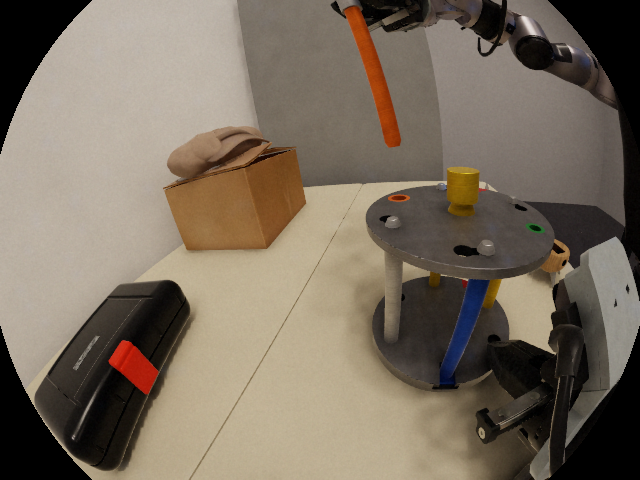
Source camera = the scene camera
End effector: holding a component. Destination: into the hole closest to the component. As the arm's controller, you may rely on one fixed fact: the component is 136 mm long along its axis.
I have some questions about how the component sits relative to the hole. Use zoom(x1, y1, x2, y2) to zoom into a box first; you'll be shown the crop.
zoom(290, 50, 490, 250)
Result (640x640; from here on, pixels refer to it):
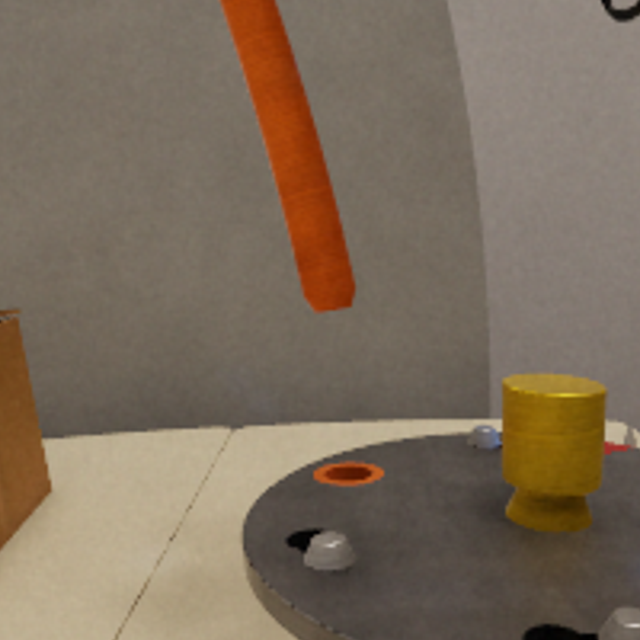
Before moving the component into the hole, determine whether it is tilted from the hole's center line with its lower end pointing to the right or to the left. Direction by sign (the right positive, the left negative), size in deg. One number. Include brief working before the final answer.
Lower end at [333, 309]
50 mm back along its center line: [278, 95]
If it were straight, that would be at [302, 89]
The difference has a component of 25.1 px to the left
At about 4.6 px/mm, that's 25.1 / 4.6 = 5.5 mm
Its top leans asin(5.5 / 50) = 6° that way, so its lower end points to the right
Answer: 6
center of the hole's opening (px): [348, 473]
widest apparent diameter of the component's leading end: 43 px
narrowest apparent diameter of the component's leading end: 3 px
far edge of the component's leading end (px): [333, 307]
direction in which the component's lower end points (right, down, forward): [0.26, 0.89, 0.38]
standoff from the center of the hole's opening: 41.8 mm
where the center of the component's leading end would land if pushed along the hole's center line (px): [346, 485]
